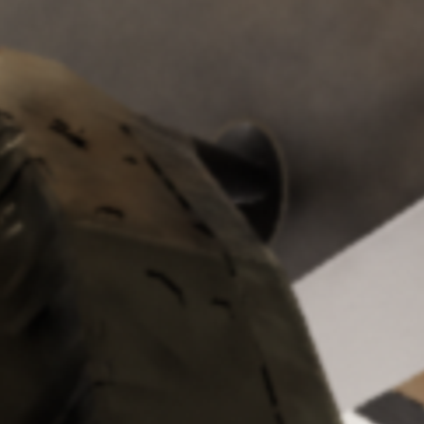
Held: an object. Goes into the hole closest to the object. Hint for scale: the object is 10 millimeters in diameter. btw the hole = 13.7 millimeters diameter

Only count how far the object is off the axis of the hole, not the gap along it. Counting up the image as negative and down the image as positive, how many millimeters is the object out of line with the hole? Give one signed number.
-1.3 mm

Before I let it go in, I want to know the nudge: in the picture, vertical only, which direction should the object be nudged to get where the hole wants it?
Down

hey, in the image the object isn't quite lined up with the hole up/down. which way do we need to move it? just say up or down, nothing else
down

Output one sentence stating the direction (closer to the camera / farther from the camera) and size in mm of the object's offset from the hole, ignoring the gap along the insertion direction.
The object is 3.3 mm closer to the camera.
